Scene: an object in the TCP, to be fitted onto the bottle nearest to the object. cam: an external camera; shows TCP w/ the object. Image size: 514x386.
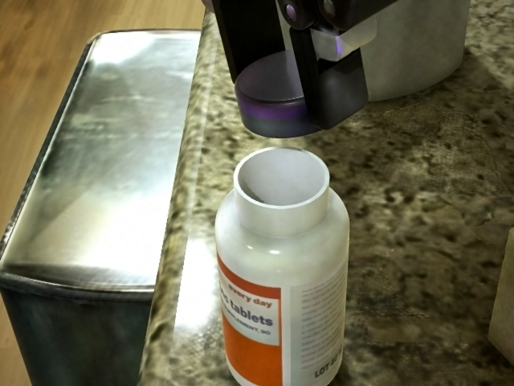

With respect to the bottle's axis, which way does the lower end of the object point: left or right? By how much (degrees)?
10° right

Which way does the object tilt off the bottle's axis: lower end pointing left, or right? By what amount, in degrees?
10° right

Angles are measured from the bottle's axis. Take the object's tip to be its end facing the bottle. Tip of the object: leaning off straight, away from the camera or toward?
Toward

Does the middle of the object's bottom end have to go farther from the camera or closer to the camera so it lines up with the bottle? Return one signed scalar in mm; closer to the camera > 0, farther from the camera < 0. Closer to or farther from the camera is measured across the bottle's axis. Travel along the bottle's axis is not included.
13.5

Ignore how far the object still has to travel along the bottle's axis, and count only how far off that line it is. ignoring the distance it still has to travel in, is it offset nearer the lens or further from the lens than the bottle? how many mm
further from the lens, 13.5 mm

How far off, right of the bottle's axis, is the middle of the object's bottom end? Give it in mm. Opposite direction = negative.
5.5
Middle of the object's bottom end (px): (296, 108)
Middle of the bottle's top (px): (281, 176)
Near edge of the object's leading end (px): (296, 138)
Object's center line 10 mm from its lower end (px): (291, 83)
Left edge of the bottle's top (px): (232, 176)
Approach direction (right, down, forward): [0.03, 0.75, 0.66]
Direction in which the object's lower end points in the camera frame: [0.20, 0.80, 0.56]
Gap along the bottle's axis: 19.7 mm
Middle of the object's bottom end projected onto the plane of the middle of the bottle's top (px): (296, 152)
